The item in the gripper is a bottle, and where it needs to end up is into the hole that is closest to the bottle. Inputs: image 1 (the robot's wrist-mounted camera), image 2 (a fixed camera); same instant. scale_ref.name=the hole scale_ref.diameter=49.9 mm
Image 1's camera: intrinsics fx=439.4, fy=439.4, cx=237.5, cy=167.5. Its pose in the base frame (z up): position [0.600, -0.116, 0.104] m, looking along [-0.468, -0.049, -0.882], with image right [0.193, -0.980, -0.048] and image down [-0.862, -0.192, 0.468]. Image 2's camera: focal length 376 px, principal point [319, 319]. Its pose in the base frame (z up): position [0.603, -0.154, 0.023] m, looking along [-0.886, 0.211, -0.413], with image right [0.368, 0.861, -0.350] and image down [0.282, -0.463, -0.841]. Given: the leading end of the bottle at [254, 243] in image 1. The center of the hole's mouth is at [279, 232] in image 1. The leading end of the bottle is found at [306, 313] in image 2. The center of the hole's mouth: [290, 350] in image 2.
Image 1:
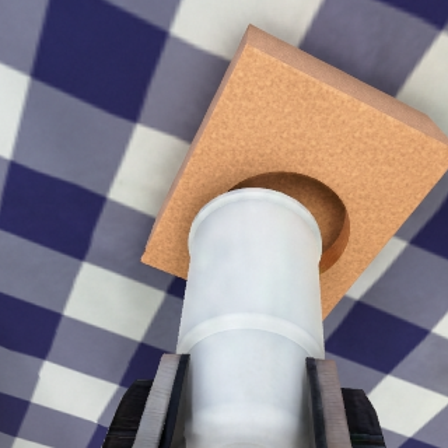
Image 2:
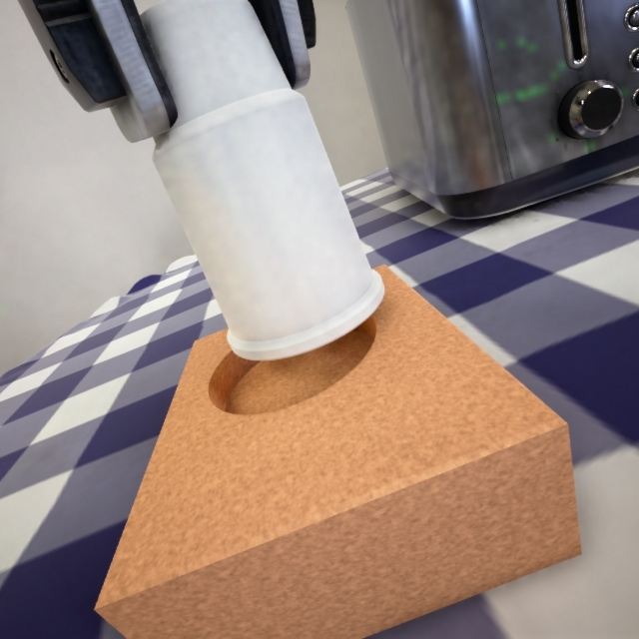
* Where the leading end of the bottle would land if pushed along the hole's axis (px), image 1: [255, 230]
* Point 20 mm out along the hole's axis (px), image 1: [281, 270]
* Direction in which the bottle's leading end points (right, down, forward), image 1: [0.06, -0.48, 0.88]
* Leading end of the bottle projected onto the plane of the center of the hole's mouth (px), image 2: [315, 334]
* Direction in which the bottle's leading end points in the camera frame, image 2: [0.35, 0.85, 0.40]
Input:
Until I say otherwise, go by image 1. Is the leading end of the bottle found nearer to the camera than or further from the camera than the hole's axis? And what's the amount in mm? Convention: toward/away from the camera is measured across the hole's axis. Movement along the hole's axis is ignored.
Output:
Nearer, 1.0 mm
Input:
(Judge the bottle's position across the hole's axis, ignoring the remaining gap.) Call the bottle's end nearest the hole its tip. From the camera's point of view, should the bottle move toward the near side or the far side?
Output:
Toward the far side.
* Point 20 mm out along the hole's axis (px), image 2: [261, 288]
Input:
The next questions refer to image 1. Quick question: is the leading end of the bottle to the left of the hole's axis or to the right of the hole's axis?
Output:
Left
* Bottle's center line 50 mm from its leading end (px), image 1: [249, 370]
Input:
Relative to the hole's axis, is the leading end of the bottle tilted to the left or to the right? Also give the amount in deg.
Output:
Right, 1°
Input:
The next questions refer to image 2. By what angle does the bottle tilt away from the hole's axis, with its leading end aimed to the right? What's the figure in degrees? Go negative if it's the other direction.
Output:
0
